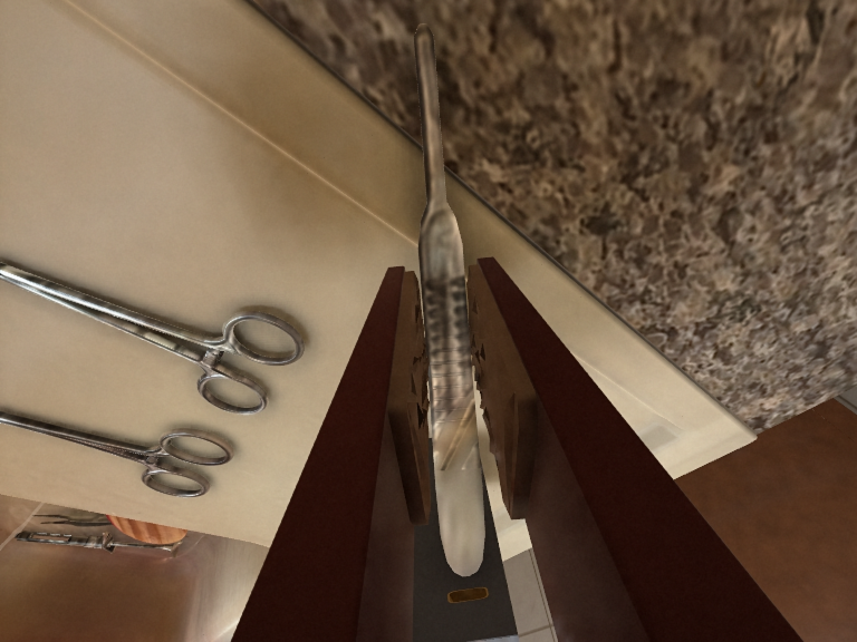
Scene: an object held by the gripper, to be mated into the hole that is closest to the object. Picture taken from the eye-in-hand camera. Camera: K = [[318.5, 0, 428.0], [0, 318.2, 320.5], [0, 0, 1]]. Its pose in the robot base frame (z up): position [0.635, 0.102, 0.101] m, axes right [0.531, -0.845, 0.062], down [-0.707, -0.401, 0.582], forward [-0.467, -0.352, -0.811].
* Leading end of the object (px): (465, 574)
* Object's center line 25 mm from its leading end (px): (461, 510)
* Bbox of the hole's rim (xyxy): [449, 588, 486, 601]
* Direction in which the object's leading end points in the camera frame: [0.09, 0.95, 0.31]
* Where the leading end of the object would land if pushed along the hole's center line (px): (477, 601)
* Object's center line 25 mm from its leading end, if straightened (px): (452, 542)
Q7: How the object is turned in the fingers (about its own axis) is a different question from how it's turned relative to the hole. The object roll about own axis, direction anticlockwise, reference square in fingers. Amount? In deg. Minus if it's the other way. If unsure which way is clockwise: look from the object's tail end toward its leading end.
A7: -1
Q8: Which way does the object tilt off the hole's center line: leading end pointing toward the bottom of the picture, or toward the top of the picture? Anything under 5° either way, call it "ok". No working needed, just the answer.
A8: Down
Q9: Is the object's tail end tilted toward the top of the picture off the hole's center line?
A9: Yes
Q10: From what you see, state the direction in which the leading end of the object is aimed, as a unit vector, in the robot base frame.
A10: [-0.77, -0.56, 0.31]
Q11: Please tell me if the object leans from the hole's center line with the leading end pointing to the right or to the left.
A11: Left
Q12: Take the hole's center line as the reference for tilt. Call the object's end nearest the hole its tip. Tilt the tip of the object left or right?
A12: Right
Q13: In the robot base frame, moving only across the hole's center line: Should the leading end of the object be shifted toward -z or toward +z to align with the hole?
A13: -z
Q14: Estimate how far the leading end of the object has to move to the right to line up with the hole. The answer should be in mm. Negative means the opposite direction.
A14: -3.2
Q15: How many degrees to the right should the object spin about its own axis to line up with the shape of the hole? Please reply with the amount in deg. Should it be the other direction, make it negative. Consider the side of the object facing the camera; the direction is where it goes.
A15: 3
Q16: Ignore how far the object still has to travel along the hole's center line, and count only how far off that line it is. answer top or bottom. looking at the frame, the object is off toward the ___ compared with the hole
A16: bottom
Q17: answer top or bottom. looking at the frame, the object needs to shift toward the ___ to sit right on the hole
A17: top
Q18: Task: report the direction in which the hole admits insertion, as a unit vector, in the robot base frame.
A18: [-0.72, -0.70, 0.00]
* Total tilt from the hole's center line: 19°
